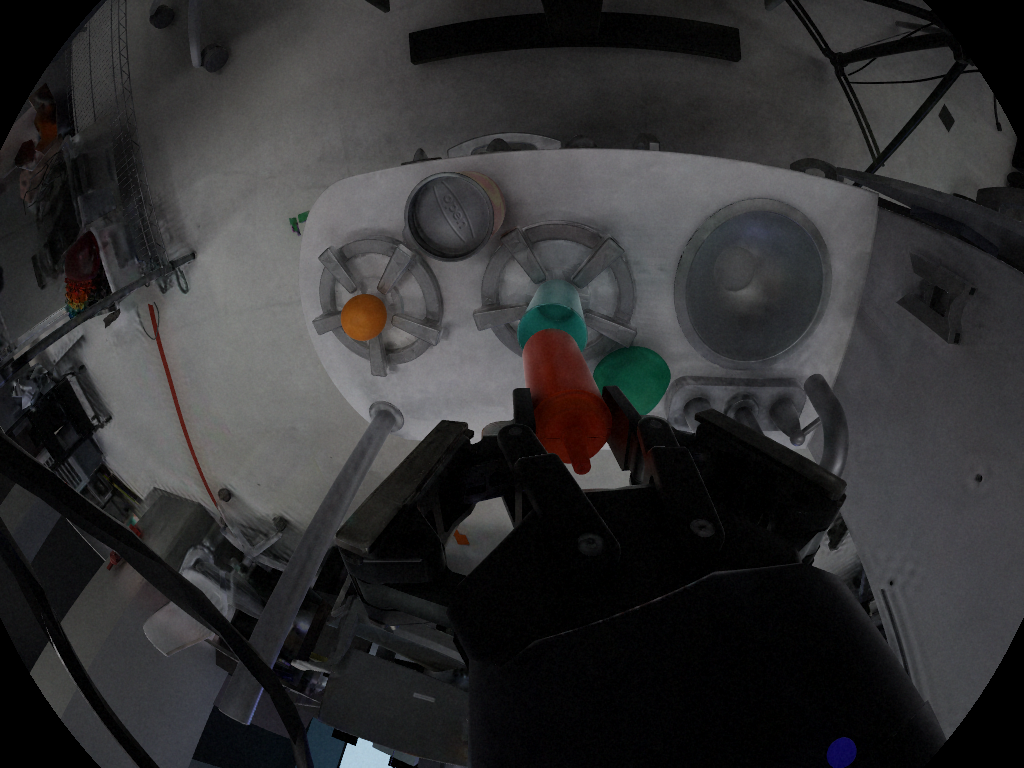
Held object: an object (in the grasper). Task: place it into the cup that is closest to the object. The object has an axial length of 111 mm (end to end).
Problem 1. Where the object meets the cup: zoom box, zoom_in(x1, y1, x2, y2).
zoom_in(440, 180, 790, 530)
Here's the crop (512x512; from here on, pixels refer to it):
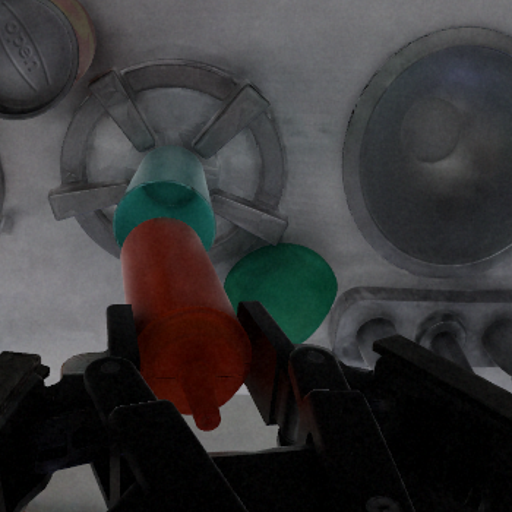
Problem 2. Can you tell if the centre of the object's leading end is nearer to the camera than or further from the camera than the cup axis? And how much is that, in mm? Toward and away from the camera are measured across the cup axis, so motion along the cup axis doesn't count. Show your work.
Leading end at [162, 256], cup at [164, 228]
Gap along the axis ≈ 30.9 mm
Pushed straight in, it lands at [166, 223]
Its miss has a component of 4.5 px nearer to the camera
Scale that way ≈ 1.92 px/mm
Offset = 4.5 / 1.92 = 2.3 mm
Answer: Nearer, 2.3 mm
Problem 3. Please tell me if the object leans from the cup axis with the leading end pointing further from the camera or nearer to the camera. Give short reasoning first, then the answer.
Leading end at [162, 256]
50 mm back along its center line: [177, 309]
If it were straight, that would be at [152, 327]
The difference has a component of 19.6 px nearer to the camera
At about 2.4 px/mm, that's 19.6 / 2.4 = 8.2 mm
Its rear end leans asin(8.2 / 50) = 9° that way, so its leading end points further from the camera
Answer: Further
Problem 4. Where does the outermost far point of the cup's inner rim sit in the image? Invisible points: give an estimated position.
[158, 270]
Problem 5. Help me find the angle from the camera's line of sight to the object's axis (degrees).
22 degrees
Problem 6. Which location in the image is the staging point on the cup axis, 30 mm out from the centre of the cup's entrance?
[159, 259]
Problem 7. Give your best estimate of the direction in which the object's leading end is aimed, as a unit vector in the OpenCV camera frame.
[-0.01, -0.42, 0.91]
